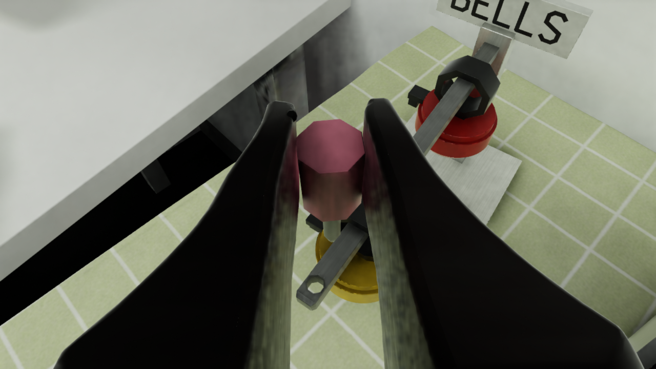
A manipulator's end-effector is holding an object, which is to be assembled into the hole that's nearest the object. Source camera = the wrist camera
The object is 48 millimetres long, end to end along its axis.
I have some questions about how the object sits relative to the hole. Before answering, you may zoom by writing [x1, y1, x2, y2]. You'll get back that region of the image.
[280, 200, 420, 340]
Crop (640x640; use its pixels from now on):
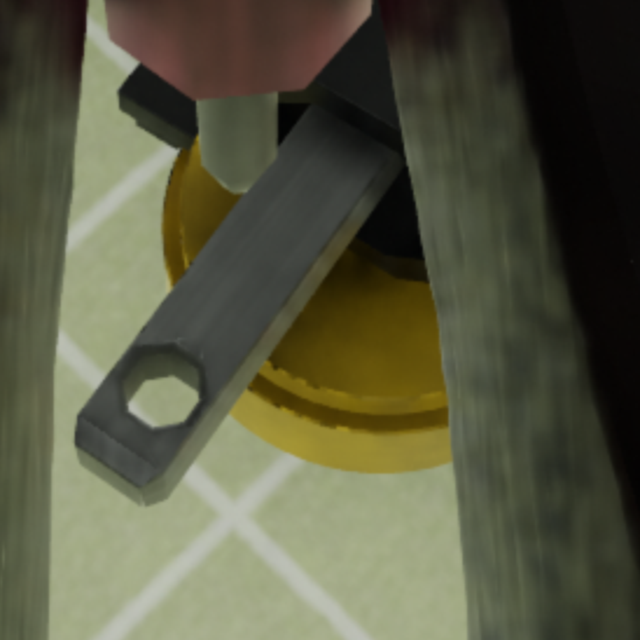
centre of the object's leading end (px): (238, 180)
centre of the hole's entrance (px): (161, 386)
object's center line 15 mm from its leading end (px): (236, 75)
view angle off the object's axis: 26°
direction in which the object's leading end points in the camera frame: [0.02, 0.54, 0.84]
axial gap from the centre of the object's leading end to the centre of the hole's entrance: 37.7 mm
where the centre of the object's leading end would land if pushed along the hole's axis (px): (241, 381)
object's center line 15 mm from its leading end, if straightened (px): (236, 72)
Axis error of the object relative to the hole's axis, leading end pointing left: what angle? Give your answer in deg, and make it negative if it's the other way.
0
